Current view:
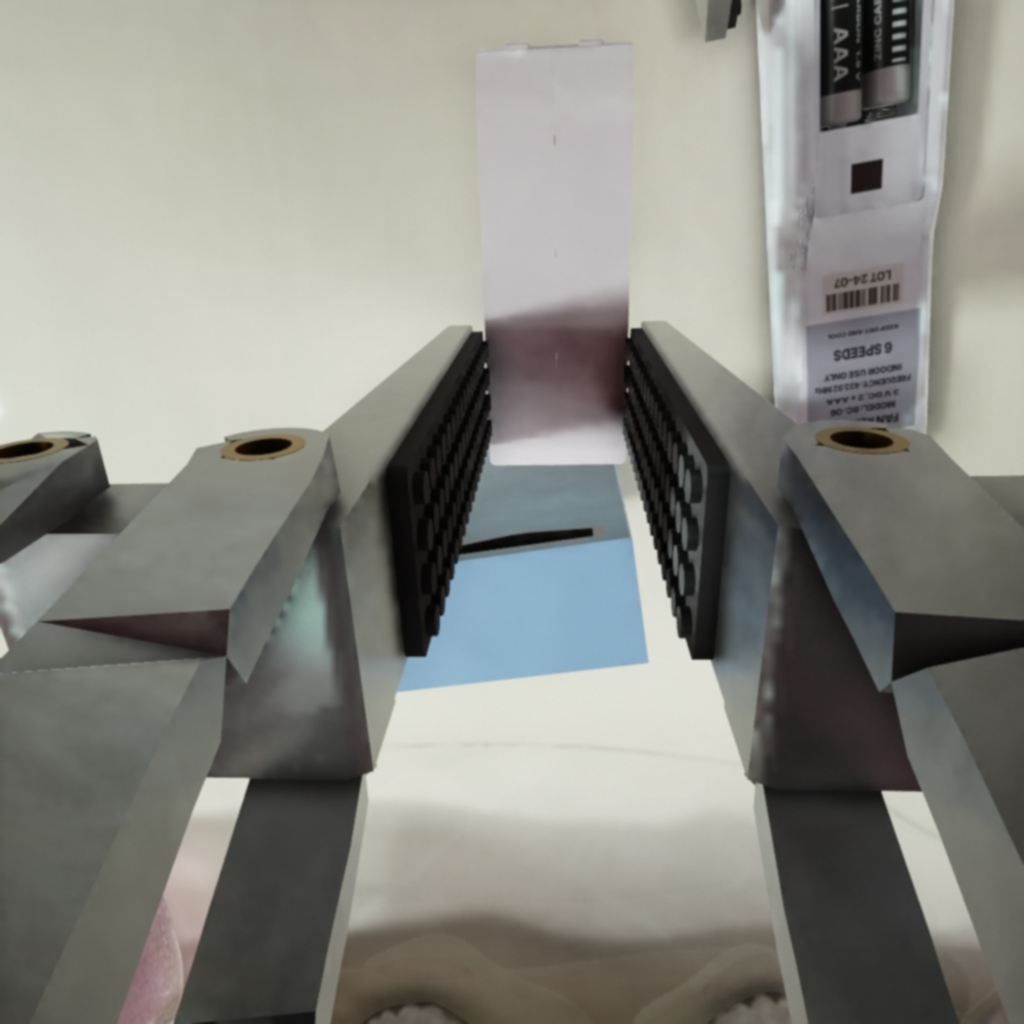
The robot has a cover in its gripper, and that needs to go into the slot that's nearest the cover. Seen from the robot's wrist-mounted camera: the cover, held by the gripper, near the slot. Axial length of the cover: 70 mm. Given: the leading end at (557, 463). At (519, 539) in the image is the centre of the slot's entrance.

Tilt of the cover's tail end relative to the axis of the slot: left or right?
Right
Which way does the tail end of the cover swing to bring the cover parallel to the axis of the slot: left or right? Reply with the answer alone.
Left
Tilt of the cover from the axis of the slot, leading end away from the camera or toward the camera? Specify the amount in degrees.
Toward, 3.5°
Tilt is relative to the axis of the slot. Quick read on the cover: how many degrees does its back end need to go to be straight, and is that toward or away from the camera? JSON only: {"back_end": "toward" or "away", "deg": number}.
{"back_end": "toward", "deg": 3.5}
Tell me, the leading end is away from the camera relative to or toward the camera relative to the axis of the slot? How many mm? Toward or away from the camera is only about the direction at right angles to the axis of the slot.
Away, 3.9 mm
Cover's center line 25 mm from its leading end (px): (556, 327)
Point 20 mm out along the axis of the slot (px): (500, 439)
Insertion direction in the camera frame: [0.18, 0.92, 0.35]
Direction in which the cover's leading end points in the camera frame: [0.03, 0.96, 0.29]
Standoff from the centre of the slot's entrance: 12.4 mm
